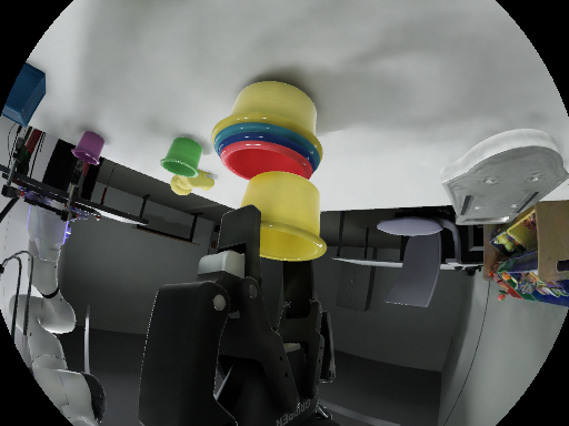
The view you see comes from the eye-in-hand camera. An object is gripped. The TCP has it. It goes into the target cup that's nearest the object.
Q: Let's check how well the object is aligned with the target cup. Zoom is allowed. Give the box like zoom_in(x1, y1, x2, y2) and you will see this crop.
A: zoom_in(200, 60, 420, 280)
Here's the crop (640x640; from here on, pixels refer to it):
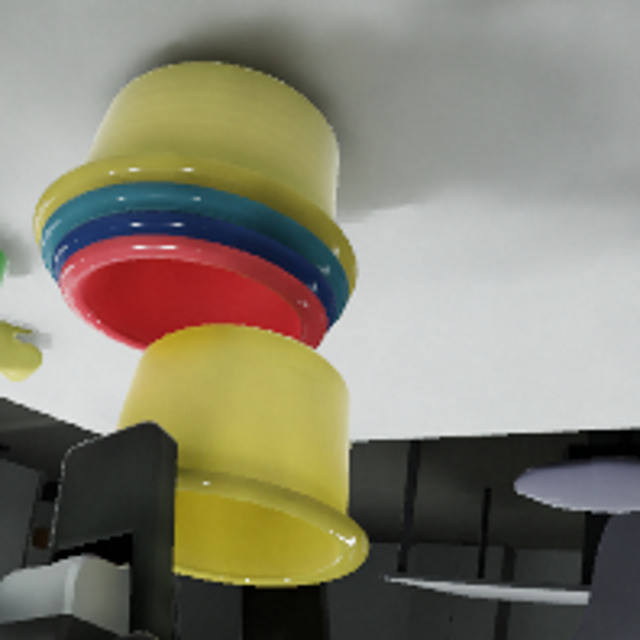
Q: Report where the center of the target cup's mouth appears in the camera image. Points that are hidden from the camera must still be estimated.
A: [190, 320]
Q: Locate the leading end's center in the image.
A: [243, 386]
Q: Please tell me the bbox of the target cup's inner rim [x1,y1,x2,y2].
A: [79, 260, 302, 364]
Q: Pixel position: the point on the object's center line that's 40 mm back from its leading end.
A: [215, 541]
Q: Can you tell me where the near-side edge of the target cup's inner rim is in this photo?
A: [194, 263]
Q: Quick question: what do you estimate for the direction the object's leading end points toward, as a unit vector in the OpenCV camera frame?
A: [0.15, -0.87, 0.46]
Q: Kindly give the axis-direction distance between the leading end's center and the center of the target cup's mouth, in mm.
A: 15.2 mm
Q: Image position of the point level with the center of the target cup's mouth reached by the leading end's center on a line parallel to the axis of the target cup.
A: [253, 331]
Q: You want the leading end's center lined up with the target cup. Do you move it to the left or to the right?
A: Left
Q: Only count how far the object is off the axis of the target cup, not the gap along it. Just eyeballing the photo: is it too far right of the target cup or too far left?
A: It's too far right.
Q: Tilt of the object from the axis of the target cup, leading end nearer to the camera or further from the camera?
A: Further
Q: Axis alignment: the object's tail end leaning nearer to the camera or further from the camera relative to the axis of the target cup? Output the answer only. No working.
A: Nearer
